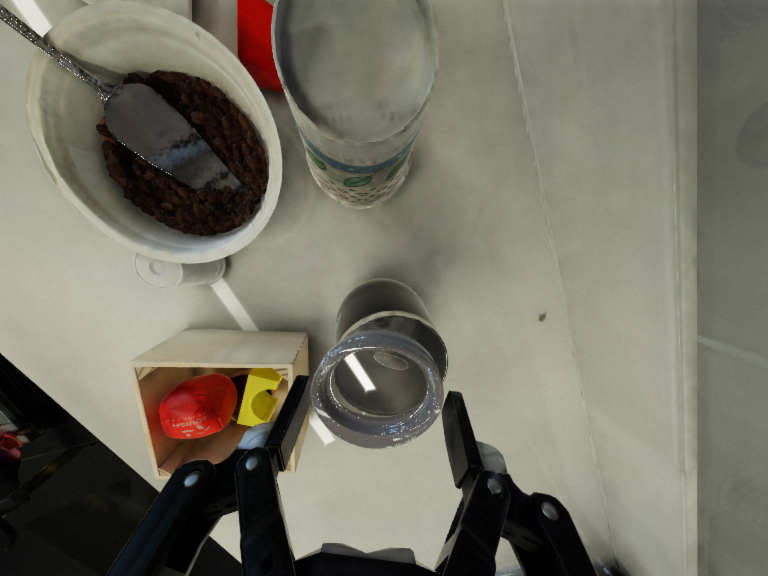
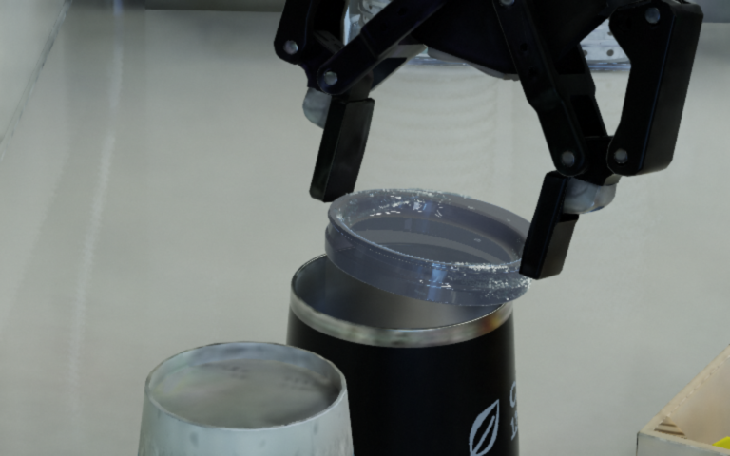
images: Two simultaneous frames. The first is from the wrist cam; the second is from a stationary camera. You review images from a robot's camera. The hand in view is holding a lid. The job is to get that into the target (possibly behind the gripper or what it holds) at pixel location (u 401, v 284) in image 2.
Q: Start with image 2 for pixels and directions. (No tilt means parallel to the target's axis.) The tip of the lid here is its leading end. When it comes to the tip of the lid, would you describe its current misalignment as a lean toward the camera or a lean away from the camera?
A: Toward

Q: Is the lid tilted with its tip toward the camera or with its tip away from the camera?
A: It's tilted 3° with its tip toward the camera.

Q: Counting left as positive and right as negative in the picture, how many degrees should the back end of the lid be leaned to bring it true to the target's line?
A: 9°

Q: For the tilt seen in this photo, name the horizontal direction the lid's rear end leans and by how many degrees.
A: Right, 9°

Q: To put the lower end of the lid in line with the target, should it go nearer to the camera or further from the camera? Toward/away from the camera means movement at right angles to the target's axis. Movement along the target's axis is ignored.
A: further

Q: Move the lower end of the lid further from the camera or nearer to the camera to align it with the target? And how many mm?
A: further, 4 mm

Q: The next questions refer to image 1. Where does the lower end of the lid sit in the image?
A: [378, 378]

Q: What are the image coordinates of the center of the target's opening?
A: [391, 369]

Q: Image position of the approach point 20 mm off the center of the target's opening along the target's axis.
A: [396, 389]

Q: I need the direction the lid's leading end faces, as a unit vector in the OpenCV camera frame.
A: [0.03, -0.38, 0.92]

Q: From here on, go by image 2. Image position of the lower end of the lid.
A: [427, 267]

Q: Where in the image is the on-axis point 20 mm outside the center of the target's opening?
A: [403, 232]

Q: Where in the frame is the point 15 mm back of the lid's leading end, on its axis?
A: [435, 228]

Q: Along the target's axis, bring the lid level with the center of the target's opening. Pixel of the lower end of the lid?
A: [426, 289]

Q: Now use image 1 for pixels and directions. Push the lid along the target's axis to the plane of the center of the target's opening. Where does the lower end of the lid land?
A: [377, 369]

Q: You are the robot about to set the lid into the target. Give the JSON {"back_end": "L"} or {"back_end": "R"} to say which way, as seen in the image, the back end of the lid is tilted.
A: {"back_end": "L"}

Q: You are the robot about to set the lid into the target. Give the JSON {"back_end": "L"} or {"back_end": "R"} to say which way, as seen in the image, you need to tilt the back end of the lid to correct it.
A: {"back_end": "R"}
